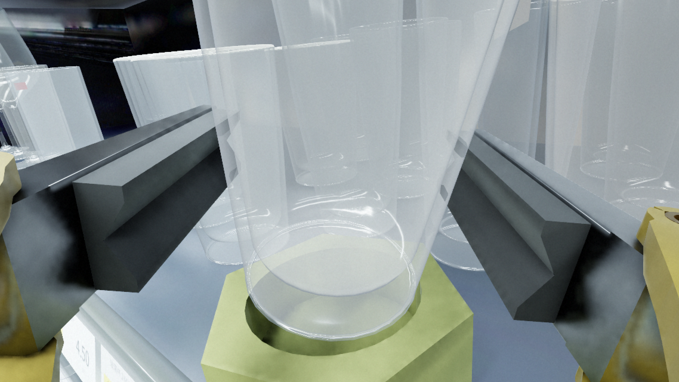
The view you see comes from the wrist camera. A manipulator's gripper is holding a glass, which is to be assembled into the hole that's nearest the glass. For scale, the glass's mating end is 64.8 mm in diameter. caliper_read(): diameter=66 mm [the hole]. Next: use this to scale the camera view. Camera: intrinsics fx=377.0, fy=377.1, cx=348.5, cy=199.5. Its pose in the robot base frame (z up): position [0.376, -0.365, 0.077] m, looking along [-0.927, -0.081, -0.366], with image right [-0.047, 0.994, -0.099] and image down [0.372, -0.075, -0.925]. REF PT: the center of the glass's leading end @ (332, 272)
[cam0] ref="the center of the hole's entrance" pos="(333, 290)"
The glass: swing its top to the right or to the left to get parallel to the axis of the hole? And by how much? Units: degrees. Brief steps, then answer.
Bottom at (332, 272)
50 mm back along its center line: (341, 150)
If it were straight, that would be at (314, 140)
The difference has a component of 24.9 px to the right
At about 3.21 px/mm, that's 24.9 / 3.21 = 7.8 mm
Its top leans asin(7.8 / 50) = 9° that way, so its bottom points to the left
So: 9° left

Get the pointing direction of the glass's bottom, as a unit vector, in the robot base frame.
[-0.19, -0.19, -0.96]

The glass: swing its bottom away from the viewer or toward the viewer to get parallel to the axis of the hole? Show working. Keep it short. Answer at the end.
If it were straight, the glass would be seen about 58° from end-on
It's seen about 46° from end-on
Its top leans 58 - 46 = 12° toward the viewer, so its bottom points away from the viewer
So: Toward

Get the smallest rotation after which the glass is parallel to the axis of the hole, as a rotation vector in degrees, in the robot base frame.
[11, -11, 0]

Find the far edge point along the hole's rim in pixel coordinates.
(327, 248)

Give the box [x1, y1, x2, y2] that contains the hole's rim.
[244, 247, 421, 355]

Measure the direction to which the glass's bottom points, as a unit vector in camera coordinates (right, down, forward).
[-0.08, 0.84, 0.54]

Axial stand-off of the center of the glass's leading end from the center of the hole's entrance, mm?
8.1 mm

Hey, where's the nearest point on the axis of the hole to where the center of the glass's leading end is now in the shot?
(330, 272)

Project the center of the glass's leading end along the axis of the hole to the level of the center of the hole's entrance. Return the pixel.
(334, 290)

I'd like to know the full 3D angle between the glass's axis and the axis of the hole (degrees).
15
